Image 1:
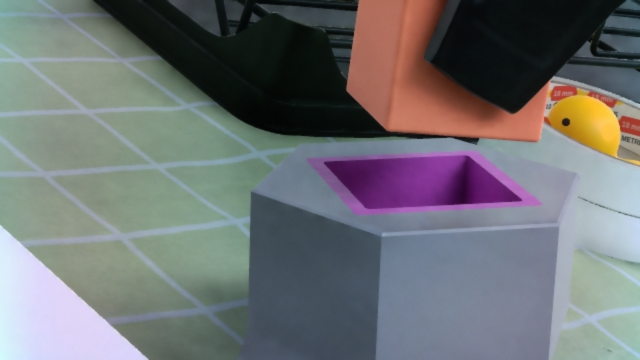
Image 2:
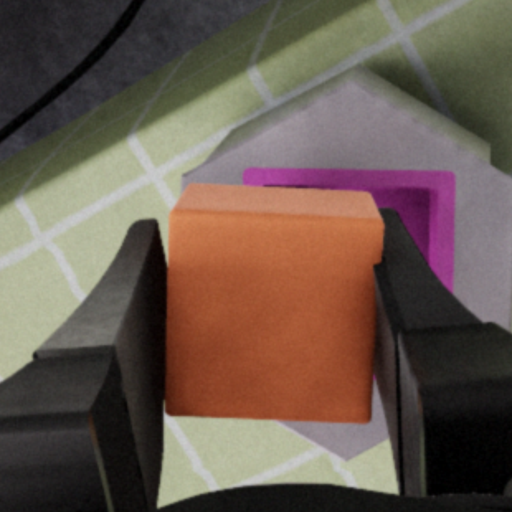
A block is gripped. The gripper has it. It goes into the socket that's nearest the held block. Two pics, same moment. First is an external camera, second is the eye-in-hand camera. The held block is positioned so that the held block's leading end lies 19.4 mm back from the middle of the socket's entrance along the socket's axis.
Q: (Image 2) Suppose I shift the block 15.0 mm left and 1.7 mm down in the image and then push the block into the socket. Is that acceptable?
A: No. That move goes the wrong way. Tilt the block's rear end 5.9° up in the image, pivoting on its leading end. Shift the block 15.0 mm right and 1.7 mm down in the image. Then guide it straight in.
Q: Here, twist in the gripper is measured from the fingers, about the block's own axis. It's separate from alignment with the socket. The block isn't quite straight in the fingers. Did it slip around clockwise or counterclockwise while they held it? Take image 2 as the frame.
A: It slipped around clockwise, 7.1 degrees.
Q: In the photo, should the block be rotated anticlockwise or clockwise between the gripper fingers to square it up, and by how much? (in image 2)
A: It should be rotated 7.1° anticlockwise between the fingers.
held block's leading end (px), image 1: (439, 117)
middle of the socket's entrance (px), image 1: (420, 180)
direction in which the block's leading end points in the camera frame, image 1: [-0.13, 0.95, 0.27]
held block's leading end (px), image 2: (276, 276)
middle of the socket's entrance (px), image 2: (348, 275)
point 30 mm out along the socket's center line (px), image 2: (356, 291)
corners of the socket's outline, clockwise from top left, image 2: (260, 184), (439, 187), (434, 363), (258, 362)
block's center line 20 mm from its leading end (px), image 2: (274, 299)
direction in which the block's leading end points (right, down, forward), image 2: [-0.04, -0.23, 0.97]
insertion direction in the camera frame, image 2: [-0.04, -0.13, 0.99]
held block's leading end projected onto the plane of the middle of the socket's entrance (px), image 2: (277, 267)
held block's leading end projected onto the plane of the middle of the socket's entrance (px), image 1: (434, 200)
